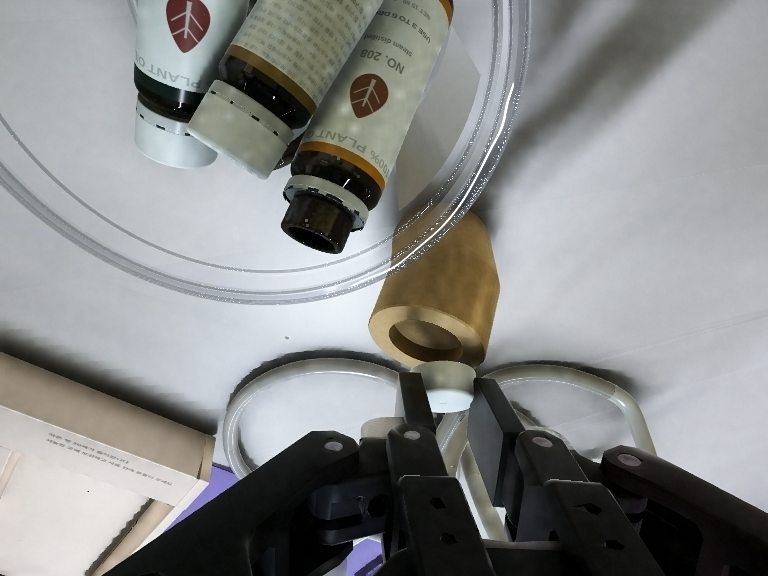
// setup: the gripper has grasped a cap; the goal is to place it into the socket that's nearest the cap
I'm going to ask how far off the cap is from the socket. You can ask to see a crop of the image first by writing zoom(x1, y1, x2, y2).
zoom(370, 260, 560, 450)
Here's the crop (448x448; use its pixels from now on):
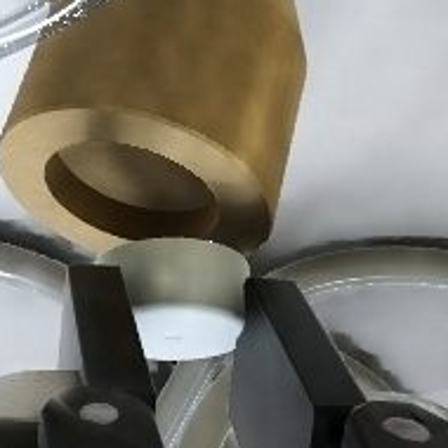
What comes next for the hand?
Tilt the cap's back end 15.5° to the left and 4.1° toward the viewer, pivoting on its leading end. Shift the cap 8.4 mm to the left and 3.4 mm toward the viewer. Then push it straight in.
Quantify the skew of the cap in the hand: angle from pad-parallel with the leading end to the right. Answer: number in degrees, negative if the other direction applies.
0.6
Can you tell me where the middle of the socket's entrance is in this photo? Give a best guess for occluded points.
(130, 195)
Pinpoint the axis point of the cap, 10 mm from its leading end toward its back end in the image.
(172, 336)
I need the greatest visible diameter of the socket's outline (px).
181 px
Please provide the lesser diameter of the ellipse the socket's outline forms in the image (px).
92 px
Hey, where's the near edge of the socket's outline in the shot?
(142, 148)
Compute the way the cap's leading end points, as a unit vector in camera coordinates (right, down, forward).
[0.03, -0.85, 0.52]
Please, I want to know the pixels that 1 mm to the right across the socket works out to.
7.0
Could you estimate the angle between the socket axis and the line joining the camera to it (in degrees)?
59.5°
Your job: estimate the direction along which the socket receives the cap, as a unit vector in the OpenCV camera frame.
[0.30, -0.77, 0.57]
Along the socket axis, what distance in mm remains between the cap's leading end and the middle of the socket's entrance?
7.5 mm
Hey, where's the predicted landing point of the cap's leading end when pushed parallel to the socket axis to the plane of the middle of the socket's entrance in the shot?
(183, 223)
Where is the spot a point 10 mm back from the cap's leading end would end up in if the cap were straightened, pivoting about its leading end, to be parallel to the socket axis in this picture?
(154, 330)
